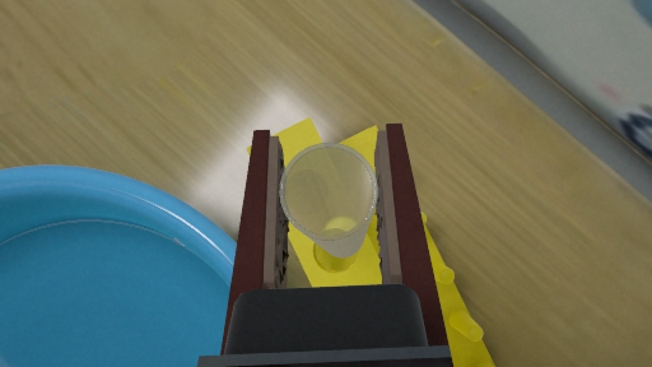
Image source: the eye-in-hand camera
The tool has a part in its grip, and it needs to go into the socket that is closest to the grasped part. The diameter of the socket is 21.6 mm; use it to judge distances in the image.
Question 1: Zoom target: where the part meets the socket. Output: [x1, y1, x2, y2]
[300, 170, 430, 300]
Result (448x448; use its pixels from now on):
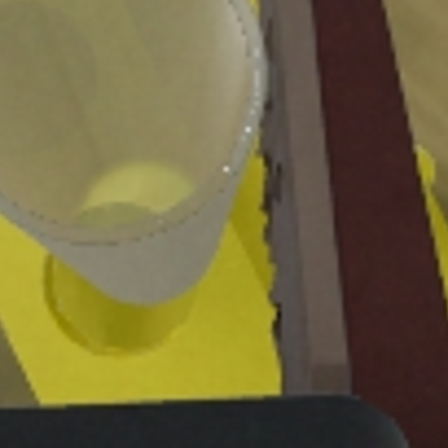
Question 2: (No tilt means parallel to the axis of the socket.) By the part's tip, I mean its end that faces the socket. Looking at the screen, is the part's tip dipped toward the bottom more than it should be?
Yes
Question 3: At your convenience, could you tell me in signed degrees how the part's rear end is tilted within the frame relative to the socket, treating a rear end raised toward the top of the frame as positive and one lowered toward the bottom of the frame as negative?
+2°
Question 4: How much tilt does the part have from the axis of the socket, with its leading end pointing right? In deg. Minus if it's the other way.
-1
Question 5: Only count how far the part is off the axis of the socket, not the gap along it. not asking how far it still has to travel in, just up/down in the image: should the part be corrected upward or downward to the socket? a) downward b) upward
a
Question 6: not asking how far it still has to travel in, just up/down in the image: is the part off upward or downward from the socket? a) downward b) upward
b
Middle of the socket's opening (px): (119, 280)
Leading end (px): (145, 233)
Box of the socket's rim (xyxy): [42, 202, 197, 358]
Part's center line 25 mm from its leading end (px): (142, 223)
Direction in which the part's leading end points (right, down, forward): [0.04, 0.12, 0.99]
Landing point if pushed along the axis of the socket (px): (148, 233)
